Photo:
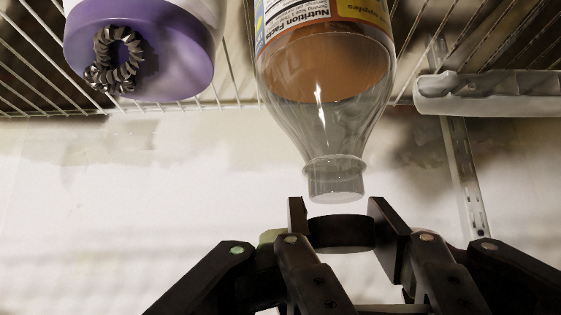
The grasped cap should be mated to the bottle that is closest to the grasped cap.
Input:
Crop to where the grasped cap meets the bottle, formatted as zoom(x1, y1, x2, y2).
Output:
zoom(290, 170, 390, 270)
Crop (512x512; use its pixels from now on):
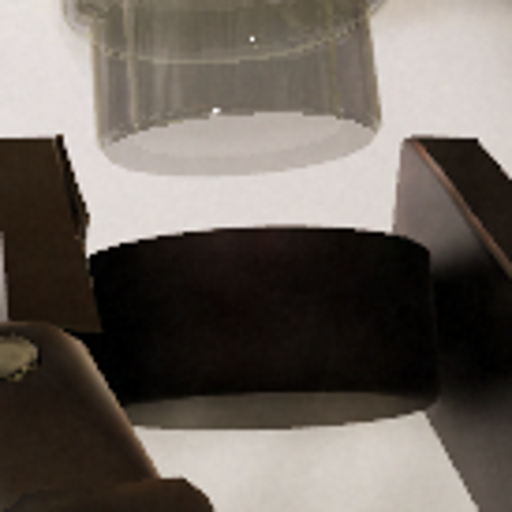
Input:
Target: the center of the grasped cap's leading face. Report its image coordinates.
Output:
(250, 261)
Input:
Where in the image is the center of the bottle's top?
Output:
(237, 149)
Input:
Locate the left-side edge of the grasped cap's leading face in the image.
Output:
(76, 269)
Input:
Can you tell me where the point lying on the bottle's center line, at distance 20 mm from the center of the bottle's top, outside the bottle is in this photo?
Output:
(256, 385)
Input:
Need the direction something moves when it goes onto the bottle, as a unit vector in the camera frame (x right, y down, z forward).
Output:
[-0.02, -0.94, 0.35]
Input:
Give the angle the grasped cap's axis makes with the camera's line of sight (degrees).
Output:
79
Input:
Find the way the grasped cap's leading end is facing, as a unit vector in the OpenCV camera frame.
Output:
[-0.01, -0.93, 0.36]
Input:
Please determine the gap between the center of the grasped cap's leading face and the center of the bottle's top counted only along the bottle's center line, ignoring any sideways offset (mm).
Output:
9
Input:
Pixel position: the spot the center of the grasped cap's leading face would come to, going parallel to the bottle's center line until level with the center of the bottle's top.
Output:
(242, 157)
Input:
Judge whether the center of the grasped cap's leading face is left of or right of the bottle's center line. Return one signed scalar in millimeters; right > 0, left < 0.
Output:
0
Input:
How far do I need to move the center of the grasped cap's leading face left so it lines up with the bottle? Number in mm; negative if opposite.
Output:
0
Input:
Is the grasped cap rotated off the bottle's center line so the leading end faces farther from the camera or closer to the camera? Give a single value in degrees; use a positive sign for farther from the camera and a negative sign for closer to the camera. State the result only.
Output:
1
